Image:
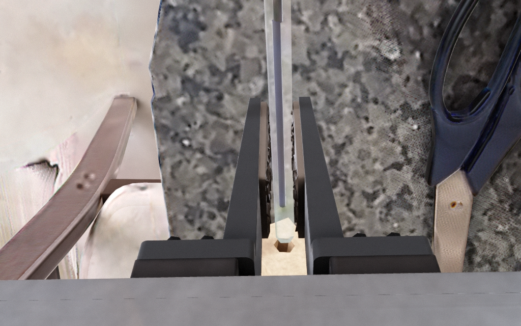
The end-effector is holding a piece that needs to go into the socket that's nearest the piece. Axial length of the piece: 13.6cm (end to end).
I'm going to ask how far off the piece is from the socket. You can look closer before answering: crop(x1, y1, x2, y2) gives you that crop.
crop(240, 170, 340, 270)
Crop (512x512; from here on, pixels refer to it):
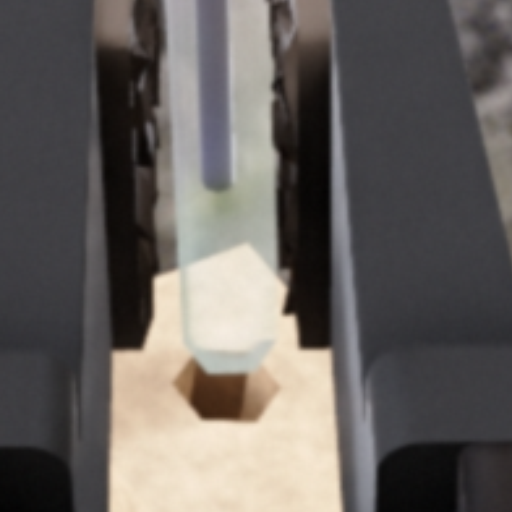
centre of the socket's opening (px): (226, 385)
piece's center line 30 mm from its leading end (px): (221, 93)
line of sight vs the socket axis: 43°
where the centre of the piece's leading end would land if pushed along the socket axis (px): (225, 372)

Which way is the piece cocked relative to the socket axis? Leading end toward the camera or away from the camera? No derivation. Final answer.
away

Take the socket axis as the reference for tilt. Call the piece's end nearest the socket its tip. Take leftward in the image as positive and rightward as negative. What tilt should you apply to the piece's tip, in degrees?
7°

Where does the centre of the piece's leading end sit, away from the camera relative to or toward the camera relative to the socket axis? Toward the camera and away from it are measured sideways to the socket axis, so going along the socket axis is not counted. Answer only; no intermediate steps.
away

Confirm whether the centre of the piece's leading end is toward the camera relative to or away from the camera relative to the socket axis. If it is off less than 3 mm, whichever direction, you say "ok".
ok
